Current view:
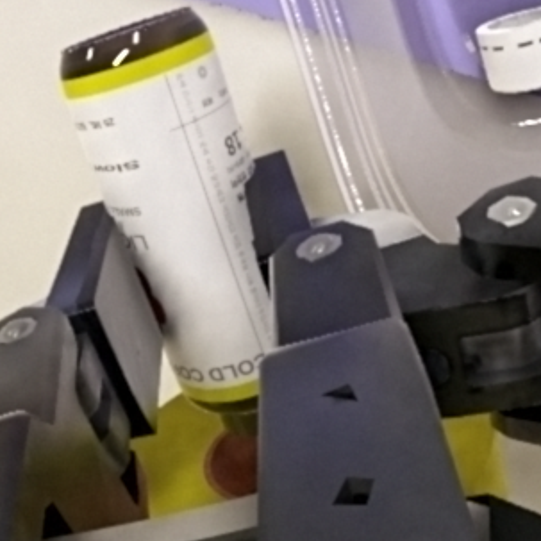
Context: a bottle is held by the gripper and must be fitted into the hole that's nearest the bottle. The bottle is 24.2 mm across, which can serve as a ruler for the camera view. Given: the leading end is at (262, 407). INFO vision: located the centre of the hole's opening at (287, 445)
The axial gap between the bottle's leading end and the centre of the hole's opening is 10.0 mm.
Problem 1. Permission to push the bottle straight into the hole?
Yes. It's lined up and straight, so slide it straight in.
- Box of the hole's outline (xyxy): [210, 397, 366, 499]
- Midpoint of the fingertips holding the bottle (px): (202, 230)
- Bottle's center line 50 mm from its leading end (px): (168, 151)
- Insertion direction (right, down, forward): [0.30, 0.94, 0.15]
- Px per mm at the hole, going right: 5.4
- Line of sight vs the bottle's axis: 56°
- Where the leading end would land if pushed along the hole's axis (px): (278, 449)
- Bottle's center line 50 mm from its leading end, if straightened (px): (171, 148)
